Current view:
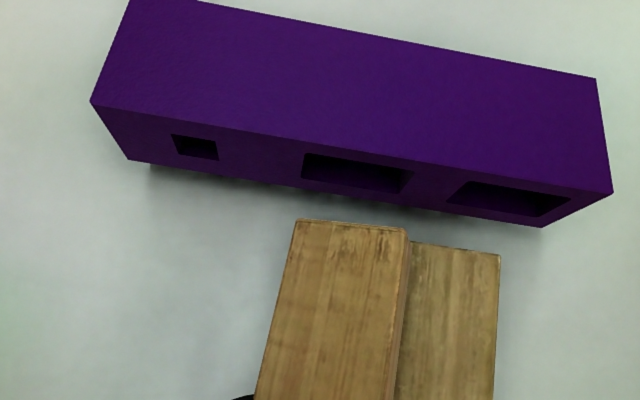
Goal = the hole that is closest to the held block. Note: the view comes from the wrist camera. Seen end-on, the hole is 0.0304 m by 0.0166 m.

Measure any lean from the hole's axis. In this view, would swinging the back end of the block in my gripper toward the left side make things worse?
Yes
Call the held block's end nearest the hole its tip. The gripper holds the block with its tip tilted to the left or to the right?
The tip is tilted to the right.
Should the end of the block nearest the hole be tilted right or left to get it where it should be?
left
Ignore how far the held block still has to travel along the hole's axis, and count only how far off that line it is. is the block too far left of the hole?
no
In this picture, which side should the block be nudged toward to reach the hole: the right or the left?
It should be nudged toward the left.
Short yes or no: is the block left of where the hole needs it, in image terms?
No
